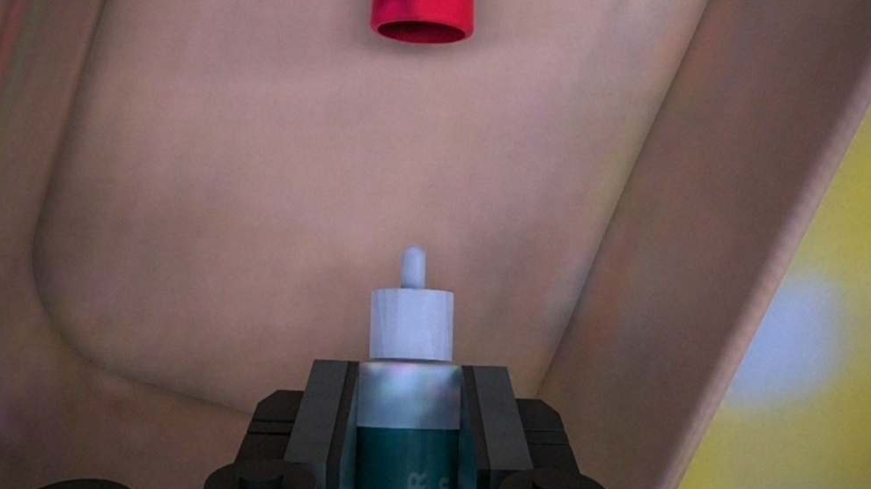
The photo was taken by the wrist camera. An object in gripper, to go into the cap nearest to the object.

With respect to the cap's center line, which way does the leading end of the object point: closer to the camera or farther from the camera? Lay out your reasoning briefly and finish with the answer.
If it were straight, the object would be seen about 87° from end-on
It's seen about 82° from end-on
Its back end leans 87 - 82 = 5° closer to the camera, so its leading end points farther from the camera
Final answer: farther
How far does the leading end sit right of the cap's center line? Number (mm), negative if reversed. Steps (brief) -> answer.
Leading end at [414, 244], cap at [421, 31]
Gap along the axis ≈ 33.2 mm
Pushed straight in, it lands at [424, 29]
Its miss has a component of 2.8 px right
Scale that way ≈ 6.48 px/mm
Offset = 2.8 / 6.48 = 0.4 mm
Final answer: 0.4
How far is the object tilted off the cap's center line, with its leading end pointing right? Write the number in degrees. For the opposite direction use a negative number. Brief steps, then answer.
Leading end at [414, 244]
30 mm back along its center line: [408, 445]
If it were straight, that would be at [404, 443]
The difference has a component of 4.0 px right
At about 6.69 px/mm, that's 4.0 / 6.69 = 0.6 mm
Its back end leans asin(0.6 / 30) = 1° that way, so its leading end points left
Final answer: -1
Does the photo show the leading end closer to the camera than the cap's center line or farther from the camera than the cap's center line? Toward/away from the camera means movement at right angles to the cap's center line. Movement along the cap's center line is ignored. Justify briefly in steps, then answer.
Leading end at [414, 244], cap at [421, 31]
Gap along the axis ≈ 33.2 mm
Pushed straight in, it lands at [424, 29]
Its miss has a component of 2.9 px closer to the camera
Scale that way ≈ 1.61 px/mm
Offset = 2.9 / 1.61 = 1.8 mm
Final answer: closer
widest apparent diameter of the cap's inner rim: 88 px
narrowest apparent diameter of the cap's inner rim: 22 px
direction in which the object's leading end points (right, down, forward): [0.02, -0.99, 0.13]
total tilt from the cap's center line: 5°
